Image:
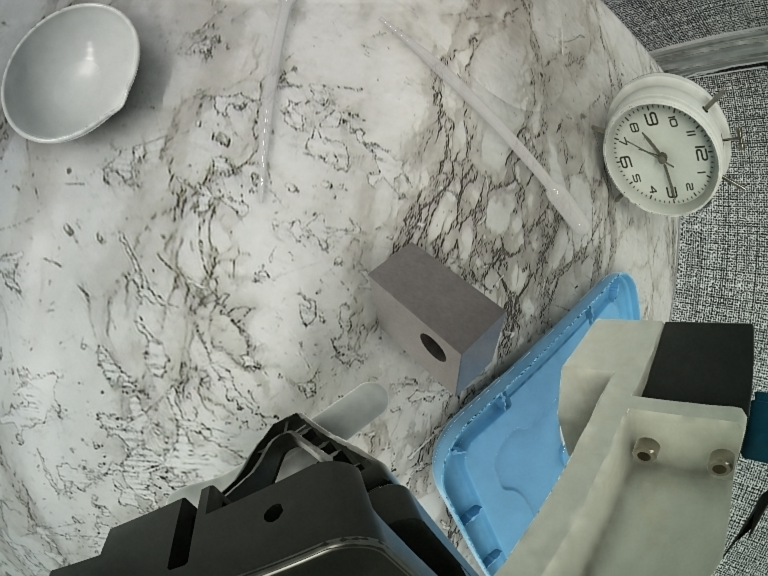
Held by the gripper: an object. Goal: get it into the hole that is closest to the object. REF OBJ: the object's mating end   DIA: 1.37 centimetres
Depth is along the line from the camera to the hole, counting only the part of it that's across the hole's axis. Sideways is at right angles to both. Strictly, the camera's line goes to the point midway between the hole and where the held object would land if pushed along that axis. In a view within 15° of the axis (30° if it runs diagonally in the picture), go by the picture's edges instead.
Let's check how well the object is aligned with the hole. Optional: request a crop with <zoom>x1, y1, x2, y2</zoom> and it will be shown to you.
<zoom>270, 300, 460, 490</zoom>
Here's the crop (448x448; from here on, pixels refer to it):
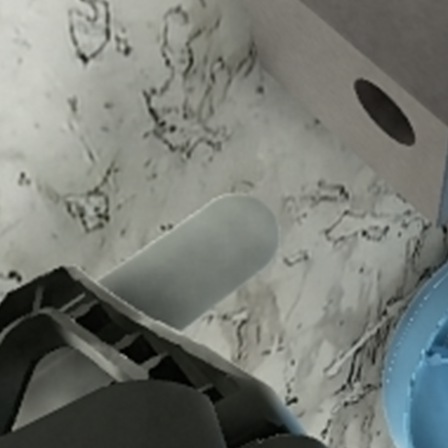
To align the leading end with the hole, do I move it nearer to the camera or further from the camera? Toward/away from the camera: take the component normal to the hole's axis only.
further
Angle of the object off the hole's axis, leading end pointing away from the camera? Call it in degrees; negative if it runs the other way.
0
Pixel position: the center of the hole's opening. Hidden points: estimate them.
x=384, y=112
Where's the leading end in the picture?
x=270, y=210
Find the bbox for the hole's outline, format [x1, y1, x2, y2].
[354, 78, 415, 145]
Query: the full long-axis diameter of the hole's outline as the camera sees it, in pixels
86 px
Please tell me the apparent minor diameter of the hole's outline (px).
28 px
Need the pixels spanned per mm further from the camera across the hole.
1.9
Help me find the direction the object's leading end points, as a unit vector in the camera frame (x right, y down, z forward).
[0.79, -0.53, 0.31]
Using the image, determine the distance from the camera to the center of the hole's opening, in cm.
15.5 cm
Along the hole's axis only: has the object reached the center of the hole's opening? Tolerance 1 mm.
no
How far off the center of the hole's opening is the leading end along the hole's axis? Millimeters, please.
26.7 mm
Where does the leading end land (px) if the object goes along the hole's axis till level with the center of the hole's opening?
x=390, y=106
